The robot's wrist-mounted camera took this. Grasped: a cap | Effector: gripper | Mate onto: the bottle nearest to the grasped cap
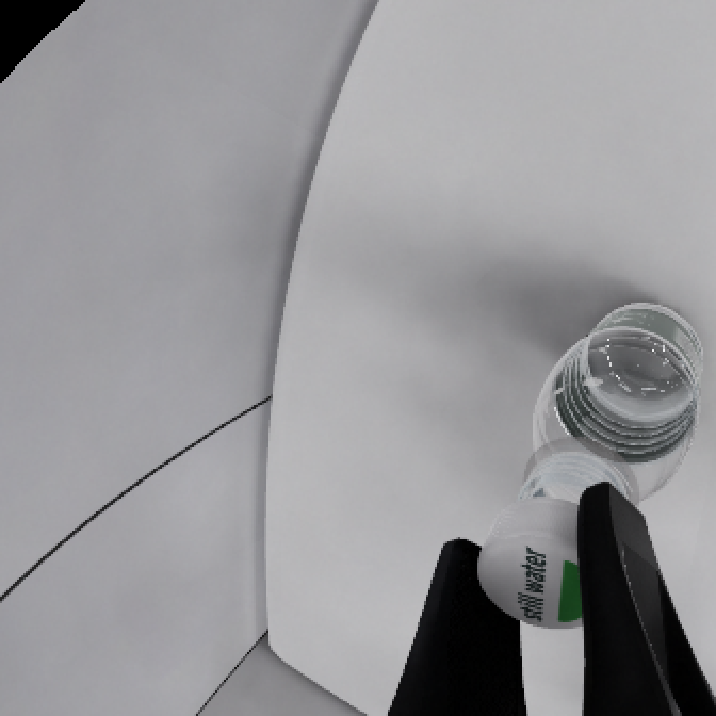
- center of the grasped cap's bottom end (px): (554, 550)
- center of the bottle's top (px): (562, 527)
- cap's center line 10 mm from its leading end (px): (544, 580)
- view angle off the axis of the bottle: 37°
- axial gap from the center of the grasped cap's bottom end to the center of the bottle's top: 6.3 mm
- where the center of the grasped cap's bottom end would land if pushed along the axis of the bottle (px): (561, 535)
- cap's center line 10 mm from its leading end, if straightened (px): (541, 576)
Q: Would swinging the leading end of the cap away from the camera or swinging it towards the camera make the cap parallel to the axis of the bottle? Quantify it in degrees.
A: away, 5°
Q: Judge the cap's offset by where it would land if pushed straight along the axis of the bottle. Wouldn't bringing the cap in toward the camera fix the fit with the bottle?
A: Yes
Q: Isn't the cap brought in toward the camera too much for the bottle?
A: No
